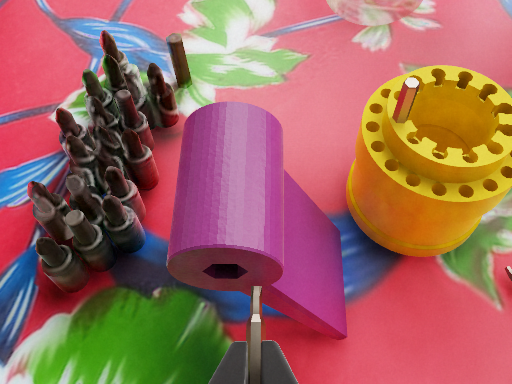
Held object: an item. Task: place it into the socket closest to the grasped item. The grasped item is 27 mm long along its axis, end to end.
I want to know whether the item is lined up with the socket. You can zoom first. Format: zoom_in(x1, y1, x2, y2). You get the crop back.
zoom_in(170, 214, 340, 384)
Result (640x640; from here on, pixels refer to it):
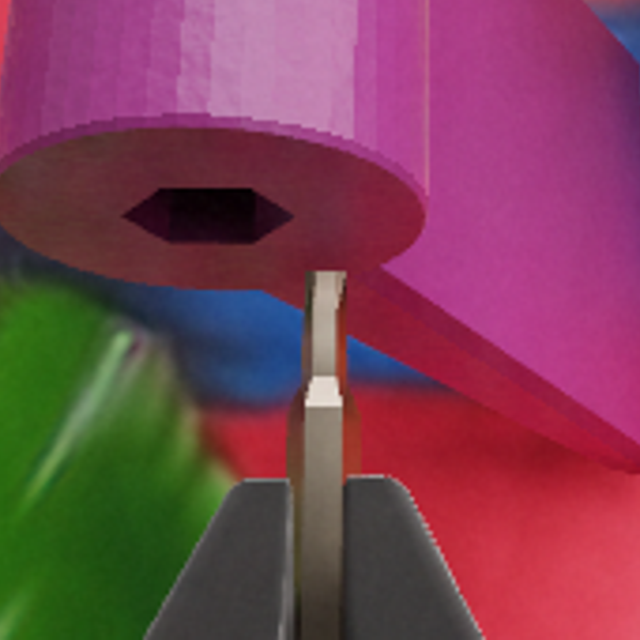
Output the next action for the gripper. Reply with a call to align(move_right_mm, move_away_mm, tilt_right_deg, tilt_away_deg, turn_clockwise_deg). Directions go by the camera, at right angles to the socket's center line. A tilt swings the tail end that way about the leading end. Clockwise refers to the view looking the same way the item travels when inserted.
align(-7.4, -7.3, -1, -1, 0)
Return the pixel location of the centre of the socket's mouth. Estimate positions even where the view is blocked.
(208, 216)
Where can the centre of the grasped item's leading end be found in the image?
(325, 272)
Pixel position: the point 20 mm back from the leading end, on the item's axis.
(321, 603)
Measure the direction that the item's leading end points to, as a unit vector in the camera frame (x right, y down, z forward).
[0.01, -0.87, 0.49]
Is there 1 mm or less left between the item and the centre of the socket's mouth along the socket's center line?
yes
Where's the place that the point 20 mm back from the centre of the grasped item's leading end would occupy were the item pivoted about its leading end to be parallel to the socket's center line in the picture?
(317, 601)
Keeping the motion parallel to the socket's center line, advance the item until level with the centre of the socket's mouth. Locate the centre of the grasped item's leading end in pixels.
(325, 264)
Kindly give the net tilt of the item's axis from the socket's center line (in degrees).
1.4°
